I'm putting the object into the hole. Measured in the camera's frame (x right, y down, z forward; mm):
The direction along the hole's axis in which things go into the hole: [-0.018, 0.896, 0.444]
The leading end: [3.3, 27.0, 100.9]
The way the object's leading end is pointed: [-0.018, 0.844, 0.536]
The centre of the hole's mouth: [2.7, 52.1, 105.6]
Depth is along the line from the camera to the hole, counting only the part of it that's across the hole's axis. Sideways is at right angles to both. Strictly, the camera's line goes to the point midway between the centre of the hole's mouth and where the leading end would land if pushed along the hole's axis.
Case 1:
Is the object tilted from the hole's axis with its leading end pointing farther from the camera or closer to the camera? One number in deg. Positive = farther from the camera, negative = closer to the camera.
6.0
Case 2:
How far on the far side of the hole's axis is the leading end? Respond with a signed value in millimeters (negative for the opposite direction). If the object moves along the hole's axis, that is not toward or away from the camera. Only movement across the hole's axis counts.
6.9
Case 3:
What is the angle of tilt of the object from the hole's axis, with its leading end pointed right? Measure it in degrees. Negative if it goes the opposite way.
-0.4
